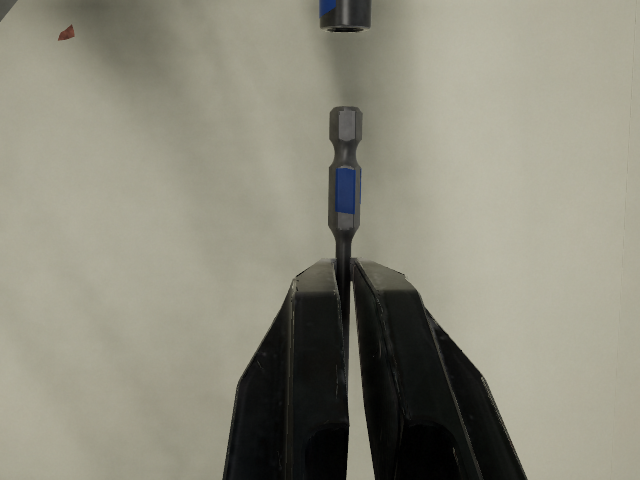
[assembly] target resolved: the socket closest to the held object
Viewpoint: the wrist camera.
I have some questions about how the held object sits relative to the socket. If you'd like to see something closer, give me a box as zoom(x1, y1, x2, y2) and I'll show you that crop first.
zoom(240, 10, 480, 250)
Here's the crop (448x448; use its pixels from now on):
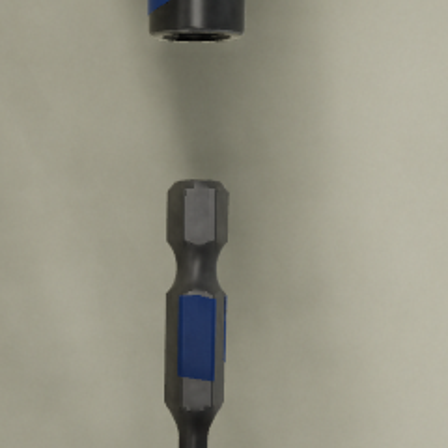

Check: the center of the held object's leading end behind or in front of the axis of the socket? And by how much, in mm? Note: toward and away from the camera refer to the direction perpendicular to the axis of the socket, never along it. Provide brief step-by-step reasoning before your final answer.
Leading end at [198, 181], socket at [196, 37]
Gap along the axis ≈ 14.9 mm
Pushed straight in, it lands at [200, 40]
Its miss has a component of 2.9 px away from the viewer
Scale that way ≈ 1.07 px/mm
Offset = 2.9 / 1.07 = 2.7 mm
=> 2.7 mm behind

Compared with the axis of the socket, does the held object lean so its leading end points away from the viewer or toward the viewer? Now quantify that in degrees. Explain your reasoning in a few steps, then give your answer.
Leading end at [198, 181]
20 mm back along its center line: [194, 356]
If it were straight, that would be at [195, 352]
The difference has a component of 5.6 px toward the viewer
At about 1.87 px/mm, that's 5.6 / 1.87 = 3.0 mm
Its rear end leans asin(3.0 / 20) = 9° that way, so its leading end points away from the viewer
=> 9 deg away

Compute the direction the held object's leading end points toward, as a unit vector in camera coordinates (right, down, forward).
[0.01, -0.99, -0.16]
